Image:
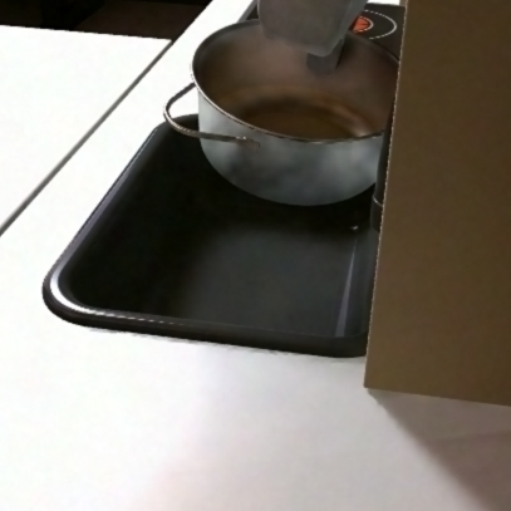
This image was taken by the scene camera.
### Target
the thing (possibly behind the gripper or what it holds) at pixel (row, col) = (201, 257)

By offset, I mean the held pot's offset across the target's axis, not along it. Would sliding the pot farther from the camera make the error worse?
Yes
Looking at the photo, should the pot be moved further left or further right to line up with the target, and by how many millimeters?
Further left, 19.7 mm
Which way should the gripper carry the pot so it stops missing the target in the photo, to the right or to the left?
It should carry it to the left.
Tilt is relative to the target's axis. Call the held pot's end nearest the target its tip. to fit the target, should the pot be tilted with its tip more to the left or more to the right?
right
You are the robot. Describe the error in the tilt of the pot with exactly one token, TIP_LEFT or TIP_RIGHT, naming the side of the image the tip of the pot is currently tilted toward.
TIP_LEFT
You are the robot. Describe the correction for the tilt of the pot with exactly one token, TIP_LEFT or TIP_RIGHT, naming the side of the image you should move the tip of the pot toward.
TIP_RIGHT
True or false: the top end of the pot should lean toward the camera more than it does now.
False
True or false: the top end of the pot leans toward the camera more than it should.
True
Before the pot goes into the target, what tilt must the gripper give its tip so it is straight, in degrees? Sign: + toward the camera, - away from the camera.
+11°
